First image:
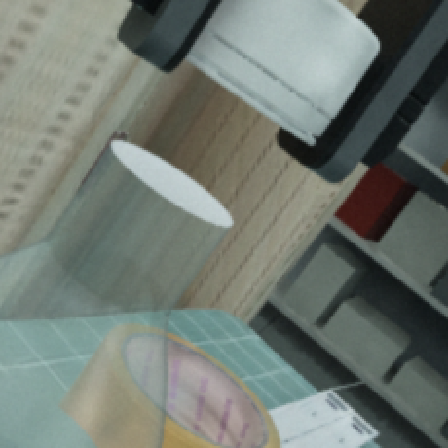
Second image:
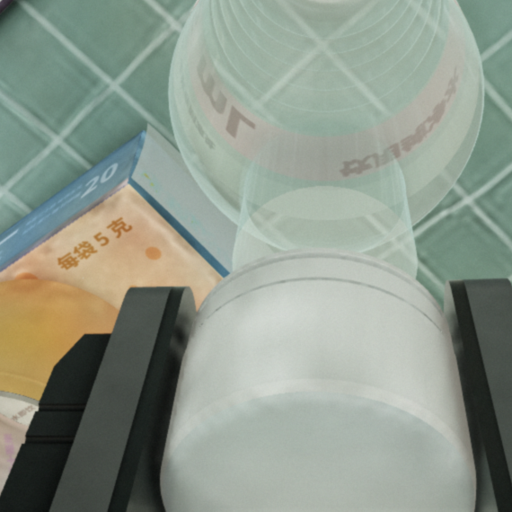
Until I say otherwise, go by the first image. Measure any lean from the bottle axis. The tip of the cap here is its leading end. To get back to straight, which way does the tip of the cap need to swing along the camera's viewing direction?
Away from the camera
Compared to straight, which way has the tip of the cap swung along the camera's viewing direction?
Toward the camera
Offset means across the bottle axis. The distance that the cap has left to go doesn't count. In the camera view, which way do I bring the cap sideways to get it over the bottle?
To the left
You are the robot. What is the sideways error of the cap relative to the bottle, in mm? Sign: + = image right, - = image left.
+1 mm
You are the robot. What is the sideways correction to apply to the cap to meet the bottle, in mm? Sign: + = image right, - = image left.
-1 mm
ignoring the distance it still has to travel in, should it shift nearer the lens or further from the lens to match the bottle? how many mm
further from the lens, 1 mm
